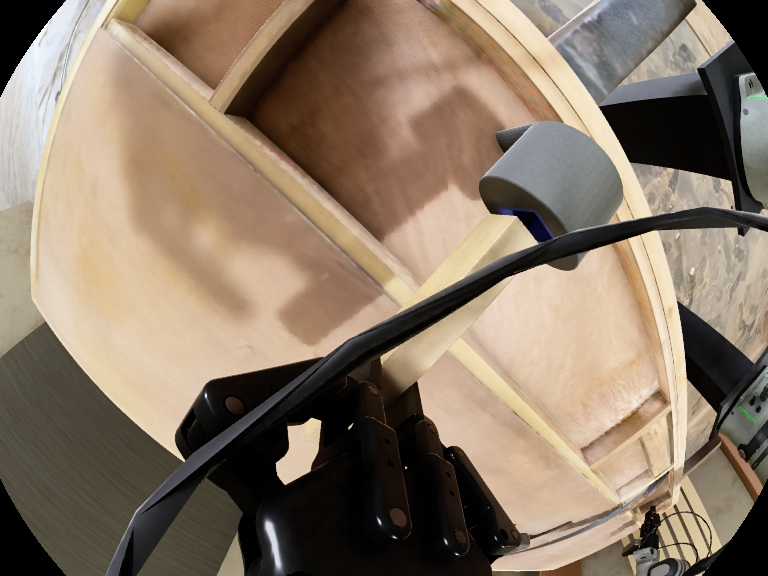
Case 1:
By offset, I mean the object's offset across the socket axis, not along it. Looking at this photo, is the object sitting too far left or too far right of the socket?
It's sitting too far left.
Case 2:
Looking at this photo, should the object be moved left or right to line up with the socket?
It should be moved right.
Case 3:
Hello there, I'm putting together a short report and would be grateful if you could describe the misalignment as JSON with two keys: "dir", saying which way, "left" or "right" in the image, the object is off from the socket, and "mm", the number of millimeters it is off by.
{"dir": "left", "mm": 5.1}
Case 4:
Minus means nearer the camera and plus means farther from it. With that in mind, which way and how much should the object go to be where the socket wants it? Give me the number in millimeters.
-2.5 mm
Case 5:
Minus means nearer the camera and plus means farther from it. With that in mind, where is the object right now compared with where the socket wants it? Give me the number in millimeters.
+2.5 mm
